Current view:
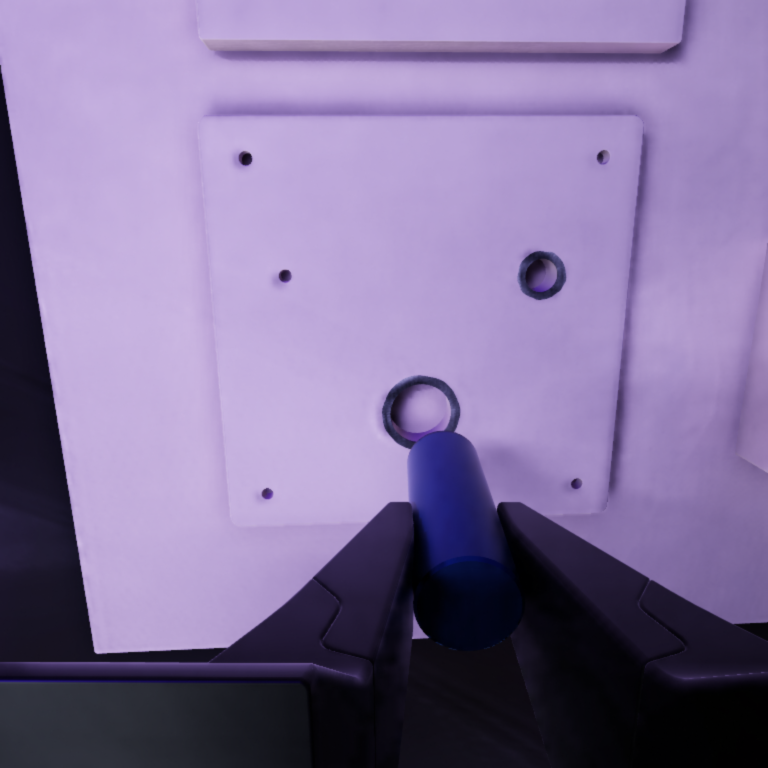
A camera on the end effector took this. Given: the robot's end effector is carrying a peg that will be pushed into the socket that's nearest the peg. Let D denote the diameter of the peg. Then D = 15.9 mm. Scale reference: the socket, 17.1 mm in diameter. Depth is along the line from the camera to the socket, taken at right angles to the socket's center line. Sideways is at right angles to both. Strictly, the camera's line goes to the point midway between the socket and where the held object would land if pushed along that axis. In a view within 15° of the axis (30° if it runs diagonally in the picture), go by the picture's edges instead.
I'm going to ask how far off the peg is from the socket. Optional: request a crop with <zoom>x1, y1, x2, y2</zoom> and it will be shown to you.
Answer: <zoom>310, 350, 620, 660</zoom>
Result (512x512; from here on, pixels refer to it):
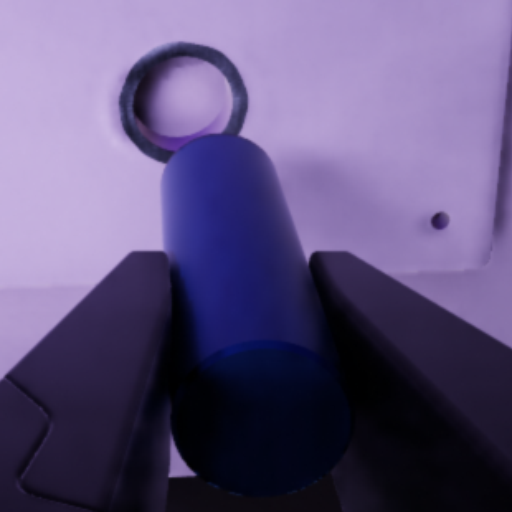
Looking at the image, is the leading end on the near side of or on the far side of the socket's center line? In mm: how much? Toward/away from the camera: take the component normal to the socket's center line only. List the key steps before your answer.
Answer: Leading end at (219, 187), socket at (183, 105)
Gap along the axis ≈ 35.2 mm
Pushed straight in, it lands at (187, 106)
Its miss has a component of 2.2 px to the far side
Scale that way ≈ 5.6 px/mm
Offset = 2.2 / 5.6 = 0.4 mm
Answer: 0.4 mm to the far side
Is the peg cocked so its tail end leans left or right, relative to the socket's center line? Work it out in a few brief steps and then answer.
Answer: Leading end at (219, 187)
30 mm back along its center line: (241, 304)
If it were straight, that would be at (263, 298)
The difference has a component of 22.9 px left
At about 9.56 px/mm, that's 22.9 / 9.56 = 2.4 mm
Its tail end leans asin(2.4 / 30) = 5° that way, so its leading end points right
Answer: Left
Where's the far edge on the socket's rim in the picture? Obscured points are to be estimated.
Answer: (200, 149)
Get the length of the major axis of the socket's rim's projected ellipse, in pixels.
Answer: 101
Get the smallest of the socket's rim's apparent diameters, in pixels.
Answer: 95
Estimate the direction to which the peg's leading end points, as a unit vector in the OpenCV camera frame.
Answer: [0.02, -0.28, 0.96]
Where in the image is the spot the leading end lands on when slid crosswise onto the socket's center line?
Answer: (213, 186)
